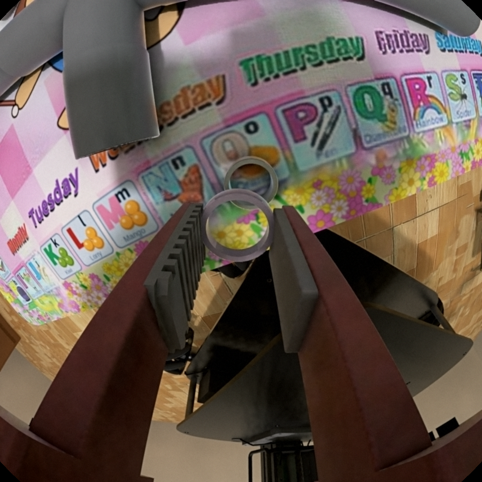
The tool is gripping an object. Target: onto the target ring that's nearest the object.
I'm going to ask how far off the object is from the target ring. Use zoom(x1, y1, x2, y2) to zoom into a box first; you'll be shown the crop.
zoom(180, 150, 330, 300)
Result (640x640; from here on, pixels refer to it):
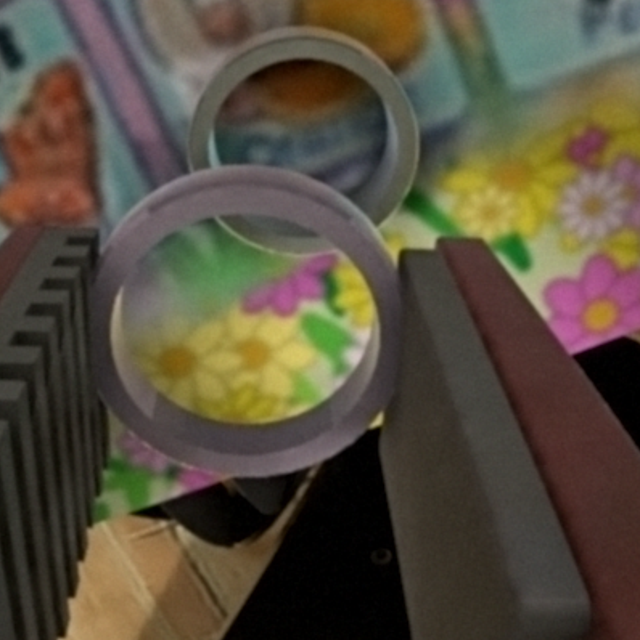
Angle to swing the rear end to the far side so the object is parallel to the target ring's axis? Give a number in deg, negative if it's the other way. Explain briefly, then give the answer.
Leading end at (246, 314)
10 mm back along its center line: (243, 375)
If it were straight, that would be at (243, 376)
The difference has a component of 1.4 px to the near side
At about 13.05 px/mm, that's 1.4 / 13.05 = 0.1 mm
Its rear end leans asin(0.1 / 10) = 1° that way, so its leading end points to the far side
Answer: 1
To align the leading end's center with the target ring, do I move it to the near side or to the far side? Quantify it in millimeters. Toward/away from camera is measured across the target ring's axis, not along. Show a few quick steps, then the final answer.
Leading end at (246, 314), target ring at (303, 150)
Gap along the axis ≈ 31.4 mm
Pushed straight on, it lands at (251, 192)
Its miss has a component of 39.9 px to the far side
Scale that way ≈ 9.0 px/mm
Offset = 39.9 / 9.0 = 4.4 mm
Answer: near side, 4.4 mm
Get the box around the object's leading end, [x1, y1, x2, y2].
[91, 163, 402, 446]
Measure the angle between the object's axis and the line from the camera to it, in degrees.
24 degrees
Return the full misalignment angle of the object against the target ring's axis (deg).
1 degree
